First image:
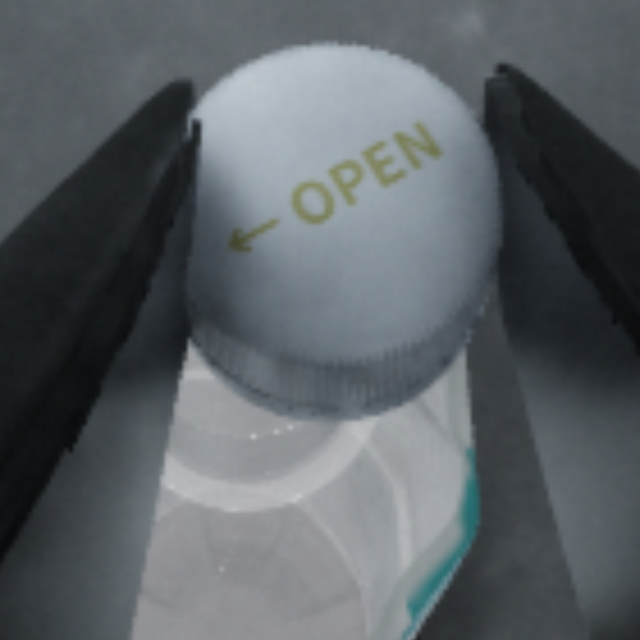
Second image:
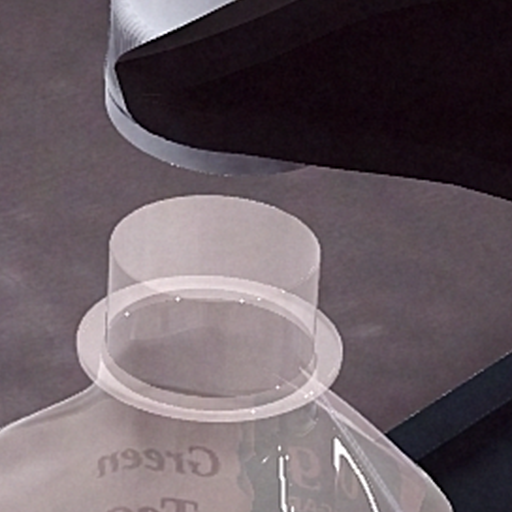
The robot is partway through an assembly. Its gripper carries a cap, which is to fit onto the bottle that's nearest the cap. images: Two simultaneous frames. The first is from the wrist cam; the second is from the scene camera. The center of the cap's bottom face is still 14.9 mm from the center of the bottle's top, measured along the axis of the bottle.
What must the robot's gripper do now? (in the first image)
Tilt the cap's top 3 degrees to the right, pivoting on its leading end. Shift the cap 7 mm to the left. Then push it straight on.

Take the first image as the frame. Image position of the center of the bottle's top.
[252, 311]

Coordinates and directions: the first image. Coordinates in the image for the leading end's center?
[329, 258]

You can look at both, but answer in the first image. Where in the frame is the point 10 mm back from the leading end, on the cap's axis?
[331, 213]

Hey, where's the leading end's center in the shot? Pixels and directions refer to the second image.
[234, 106]

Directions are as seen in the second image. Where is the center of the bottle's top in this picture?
[215, 246]

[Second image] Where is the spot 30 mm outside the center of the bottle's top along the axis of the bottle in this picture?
[229, 19]

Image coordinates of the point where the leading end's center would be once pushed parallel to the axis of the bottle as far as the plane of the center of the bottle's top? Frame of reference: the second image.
[227, 216]

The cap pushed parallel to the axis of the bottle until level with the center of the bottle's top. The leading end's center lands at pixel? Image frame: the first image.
[320, 316]

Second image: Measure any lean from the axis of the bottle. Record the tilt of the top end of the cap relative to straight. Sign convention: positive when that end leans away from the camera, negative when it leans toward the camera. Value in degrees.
-3°

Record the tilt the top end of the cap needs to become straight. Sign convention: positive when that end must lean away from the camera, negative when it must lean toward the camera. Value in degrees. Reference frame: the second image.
3°
